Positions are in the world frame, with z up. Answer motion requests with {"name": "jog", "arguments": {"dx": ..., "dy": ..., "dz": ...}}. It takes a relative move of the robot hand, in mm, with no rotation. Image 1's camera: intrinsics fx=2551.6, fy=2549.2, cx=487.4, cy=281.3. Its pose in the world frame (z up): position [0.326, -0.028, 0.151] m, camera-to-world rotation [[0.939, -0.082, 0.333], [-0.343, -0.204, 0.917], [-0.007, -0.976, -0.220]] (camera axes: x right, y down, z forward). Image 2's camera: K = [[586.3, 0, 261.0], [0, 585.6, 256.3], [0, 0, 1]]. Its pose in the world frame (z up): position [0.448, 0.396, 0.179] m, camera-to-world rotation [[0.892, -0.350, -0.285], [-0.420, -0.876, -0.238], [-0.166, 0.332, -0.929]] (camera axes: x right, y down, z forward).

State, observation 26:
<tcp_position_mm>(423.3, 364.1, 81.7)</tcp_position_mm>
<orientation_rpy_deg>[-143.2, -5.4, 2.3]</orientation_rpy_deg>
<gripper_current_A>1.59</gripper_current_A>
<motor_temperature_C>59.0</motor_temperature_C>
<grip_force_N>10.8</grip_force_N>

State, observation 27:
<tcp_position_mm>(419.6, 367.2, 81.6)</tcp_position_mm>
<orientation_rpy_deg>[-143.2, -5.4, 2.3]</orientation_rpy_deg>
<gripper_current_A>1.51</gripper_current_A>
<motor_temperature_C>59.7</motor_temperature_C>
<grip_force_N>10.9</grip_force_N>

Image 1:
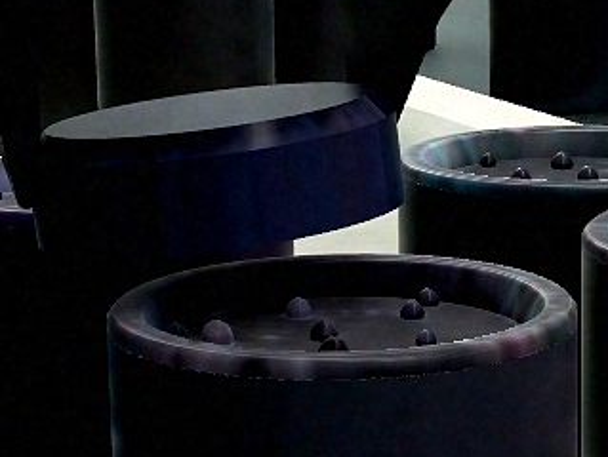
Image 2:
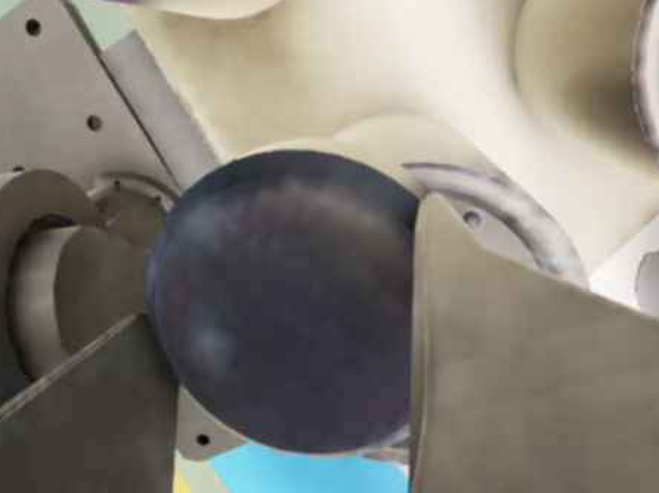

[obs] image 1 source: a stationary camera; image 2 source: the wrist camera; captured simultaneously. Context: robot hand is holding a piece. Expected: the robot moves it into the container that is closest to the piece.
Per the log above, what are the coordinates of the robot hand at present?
(419.6, 367.2, 81.6)

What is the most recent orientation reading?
[-143.2, -5.4, 2.3]

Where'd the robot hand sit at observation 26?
(423.3, 364.1, 81.7)
